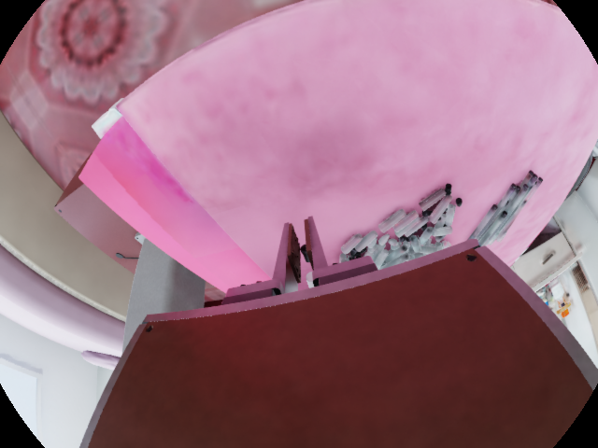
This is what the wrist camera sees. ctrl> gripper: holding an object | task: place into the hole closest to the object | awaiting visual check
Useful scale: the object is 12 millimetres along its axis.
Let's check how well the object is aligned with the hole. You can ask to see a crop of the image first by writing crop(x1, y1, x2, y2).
crop(280, 200, 380, 300)
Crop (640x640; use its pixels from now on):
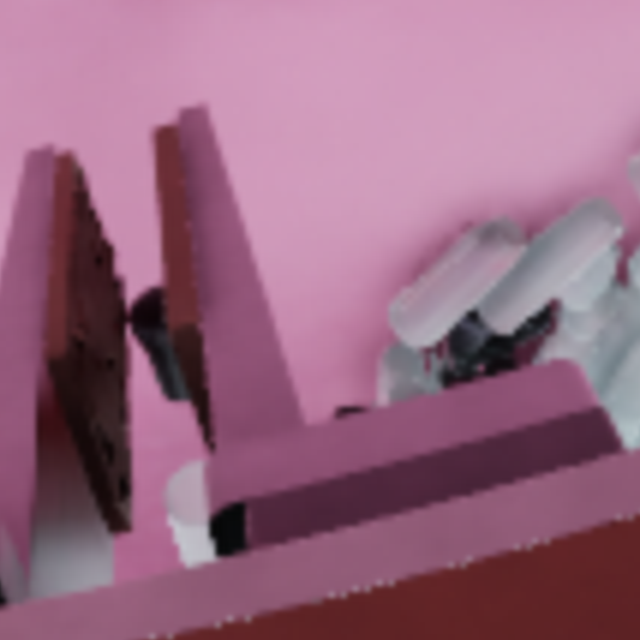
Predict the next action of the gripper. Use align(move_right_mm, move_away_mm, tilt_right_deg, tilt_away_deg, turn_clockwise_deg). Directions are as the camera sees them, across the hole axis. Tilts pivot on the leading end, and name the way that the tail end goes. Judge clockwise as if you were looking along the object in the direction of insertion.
align(-2.2, -2.7, 4, -22, 0)
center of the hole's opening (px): (201,494)
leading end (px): (189,382)
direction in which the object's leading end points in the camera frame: [0.30, 0.84, 0.46]
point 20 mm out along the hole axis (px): (180,420)
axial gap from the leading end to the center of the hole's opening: 23.1 mm
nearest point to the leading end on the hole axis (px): (176,407)
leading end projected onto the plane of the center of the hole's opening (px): (212,472)
